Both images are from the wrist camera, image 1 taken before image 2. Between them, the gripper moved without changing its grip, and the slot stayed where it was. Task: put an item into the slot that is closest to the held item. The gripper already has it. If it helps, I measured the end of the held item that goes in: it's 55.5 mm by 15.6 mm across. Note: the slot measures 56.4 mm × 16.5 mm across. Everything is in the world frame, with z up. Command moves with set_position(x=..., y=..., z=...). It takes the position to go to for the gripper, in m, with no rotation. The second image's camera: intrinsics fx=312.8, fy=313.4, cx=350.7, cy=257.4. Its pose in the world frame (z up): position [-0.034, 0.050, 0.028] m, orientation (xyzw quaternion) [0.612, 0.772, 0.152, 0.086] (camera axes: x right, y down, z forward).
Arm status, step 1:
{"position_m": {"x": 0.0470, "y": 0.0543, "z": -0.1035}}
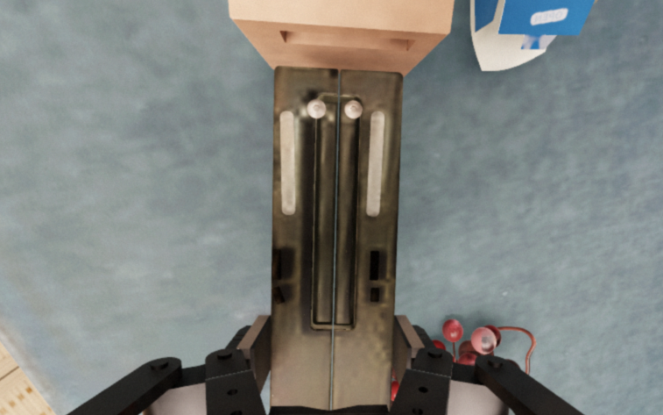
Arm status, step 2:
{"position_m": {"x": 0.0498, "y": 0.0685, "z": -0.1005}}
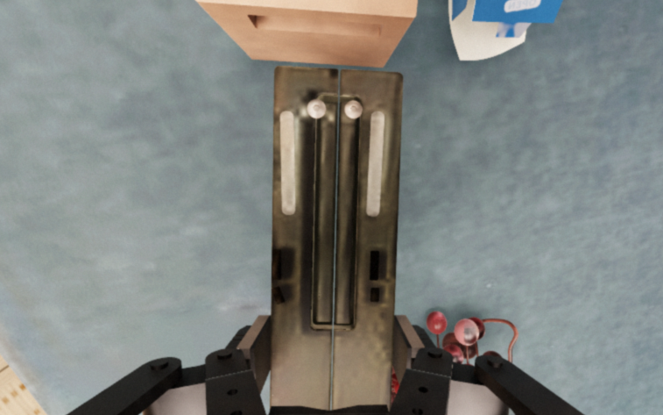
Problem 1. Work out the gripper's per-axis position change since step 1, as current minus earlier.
{"x": 0.0028, "y": 0.0142, "z": 0.0030}
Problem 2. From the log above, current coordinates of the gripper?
{"x": 0.0498, "y": 0.0685, "z": -0.1005}
